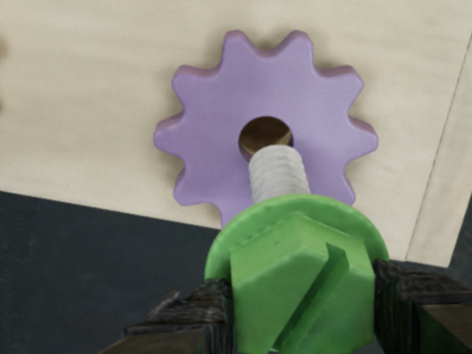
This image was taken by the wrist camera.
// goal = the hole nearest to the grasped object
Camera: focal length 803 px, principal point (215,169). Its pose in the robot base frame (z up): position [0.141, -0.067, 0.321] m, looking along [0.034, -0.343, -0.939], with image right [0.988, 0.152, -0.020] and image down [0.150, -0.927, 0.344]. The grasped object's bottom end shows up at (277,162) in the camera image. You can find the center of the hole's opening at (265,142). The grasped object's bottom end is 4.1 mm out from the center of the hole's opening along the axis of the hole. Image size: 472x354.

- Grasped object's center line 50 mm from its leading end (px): (302,284)
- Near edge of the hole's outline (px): (262,116)
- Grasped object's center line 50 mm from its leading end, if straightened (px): (292,257)
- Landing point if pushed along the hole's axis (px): (277,157)
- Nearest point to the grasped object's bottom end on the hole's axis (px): (266,148)
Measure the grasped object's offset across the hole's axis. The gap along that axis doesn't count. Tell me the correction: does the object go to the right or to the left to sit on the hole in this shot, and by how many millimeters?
To the left, 2 millimeters
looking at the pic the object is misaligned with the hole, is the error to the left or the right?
to the right
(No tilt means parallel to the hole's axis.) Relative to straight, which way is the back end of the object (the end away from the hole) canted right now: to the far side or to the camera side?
Far side
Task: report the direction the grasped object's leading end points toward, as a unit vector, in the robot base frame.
[-0.06, 0.11, -0.99]
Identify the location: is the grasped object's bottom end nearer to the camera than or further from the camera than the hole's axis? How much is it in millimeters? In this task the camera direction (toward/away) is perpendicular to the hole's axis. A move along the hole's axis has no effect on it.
Further, 4 mm
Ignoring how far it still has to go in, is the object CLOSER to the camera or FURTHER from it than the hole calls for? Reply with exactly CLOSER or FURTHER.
FURTHER
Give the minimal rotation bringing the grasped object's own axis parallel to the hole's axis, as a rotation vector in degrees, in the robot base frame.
[-6, -3, 0]
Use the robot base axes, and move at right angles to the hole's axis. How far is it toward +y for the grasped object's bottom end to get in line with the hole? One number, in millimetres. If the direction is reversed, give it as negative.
3
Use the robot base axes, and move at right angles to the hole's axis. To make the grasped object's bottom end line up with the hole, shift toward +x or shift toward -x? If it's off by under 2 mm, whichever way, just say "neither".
-x
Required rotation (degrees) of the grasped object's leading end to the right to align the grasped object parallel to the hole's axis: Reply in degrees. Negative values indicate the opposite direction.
1
